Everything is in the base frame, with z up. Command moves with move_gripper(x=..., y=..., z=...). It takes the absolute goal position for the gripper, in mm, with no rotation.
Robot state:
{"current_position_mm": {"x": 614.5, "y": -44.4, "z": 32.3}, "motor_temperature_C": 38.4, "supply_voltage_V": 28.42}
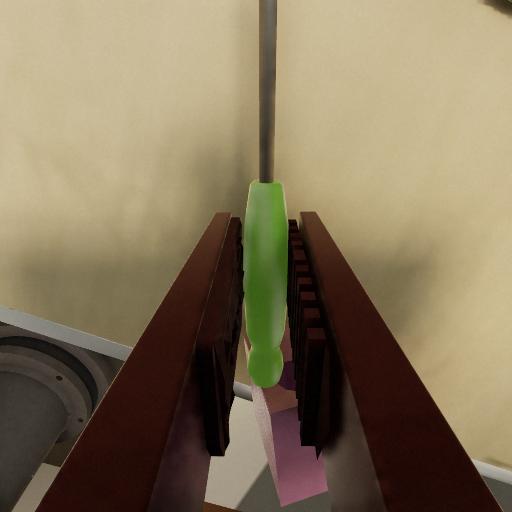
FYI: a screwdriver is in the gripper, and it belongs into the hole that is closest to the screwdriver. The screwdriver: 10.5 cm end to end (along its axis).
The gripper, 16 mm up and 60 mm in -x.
move_gripper(x=554.5, y=-44.4, z=48.3)
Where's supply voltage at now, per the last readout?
28.42 V
